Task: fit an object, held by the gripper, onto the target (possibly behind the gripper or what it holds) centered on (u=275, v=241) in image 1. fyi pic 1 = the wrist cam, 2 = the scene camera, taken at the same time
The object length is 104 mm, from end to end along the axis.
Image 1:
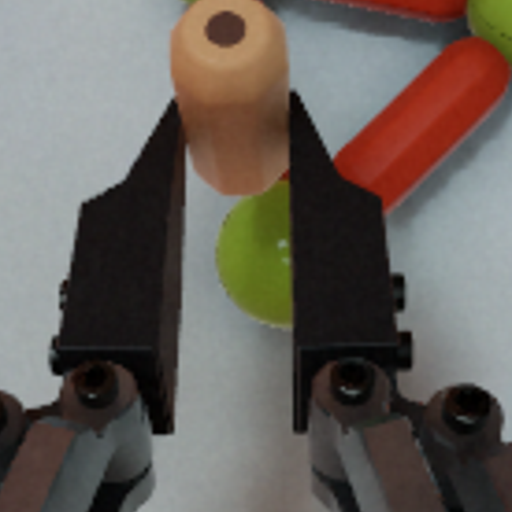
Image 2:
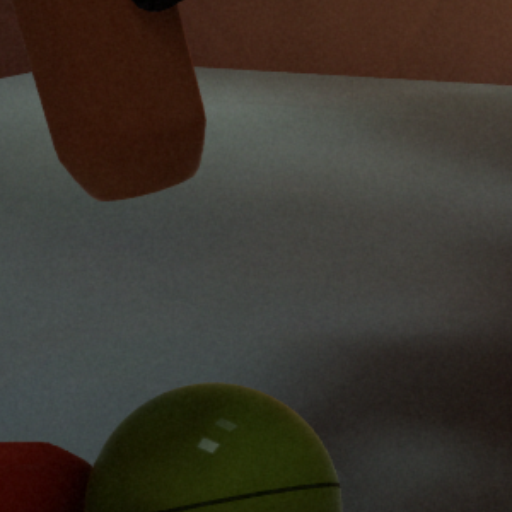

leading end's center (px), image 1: (247, 211)
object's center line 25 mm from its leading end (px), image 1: (242, 167)
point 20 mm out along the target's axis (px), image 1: (255, 223)
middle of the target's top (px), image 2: (210, 391)
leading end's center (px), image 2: (202, 392)
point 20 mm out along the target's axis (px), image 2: (205, 242)
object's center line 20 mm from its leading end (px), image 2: (161, 239)
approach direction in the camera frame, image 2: [0.01, 0.94, 0.34]
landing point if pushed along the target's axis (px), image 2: (203, 415)
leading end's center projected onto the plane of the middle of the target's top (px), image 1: (250, 214)

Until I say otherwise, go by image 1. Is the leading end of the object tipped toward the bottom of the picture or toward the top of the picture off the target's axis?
down

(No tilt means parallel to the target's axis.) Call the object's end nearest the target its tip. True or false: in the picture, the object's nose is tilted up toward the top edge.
False

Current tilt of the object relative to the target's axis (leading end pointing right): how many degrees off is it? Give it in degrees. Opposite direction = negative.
-10

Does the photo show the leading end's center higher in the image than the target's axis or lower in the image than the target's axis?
higher

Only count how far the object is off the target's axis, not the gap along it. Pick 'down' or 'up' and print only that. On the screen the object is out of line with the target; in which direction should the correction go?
down

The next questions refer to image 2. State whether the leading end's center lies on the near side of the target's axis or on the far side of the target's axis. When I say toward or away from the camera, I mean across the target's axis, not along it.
near side

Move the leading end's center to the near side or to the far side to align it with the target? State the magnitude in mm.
8.2 mm to the far side

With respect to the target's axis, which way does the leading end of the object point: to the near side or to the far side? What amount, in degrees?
2 degrees to the near side

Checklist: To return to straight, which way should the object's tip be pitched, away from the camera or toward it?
The tip should be pitched 2° away from the camera.

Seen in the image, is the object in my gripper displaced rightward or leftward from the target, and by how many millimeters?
Leftward, 1.0 mm

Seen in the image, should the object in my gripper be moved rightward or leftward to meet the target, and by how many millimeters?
Rightward, 1.0 mm
